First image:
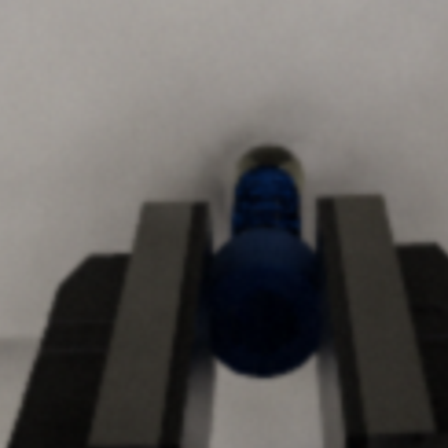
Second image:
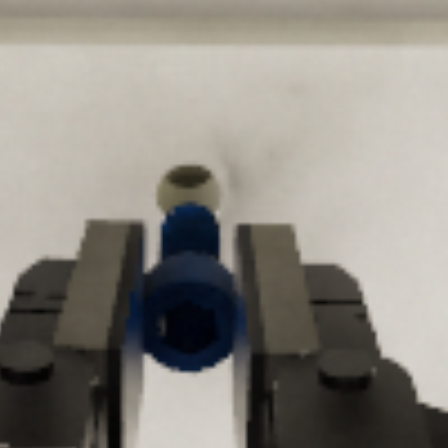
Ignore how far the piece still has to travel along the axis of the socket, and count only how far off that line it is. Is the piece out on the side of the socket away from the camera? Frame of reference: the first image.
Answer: No

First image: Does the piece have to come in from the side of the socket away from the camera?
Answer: No

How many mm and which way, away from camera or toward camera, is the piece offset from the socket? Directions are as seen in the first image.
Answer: 2 mm toward the camera.
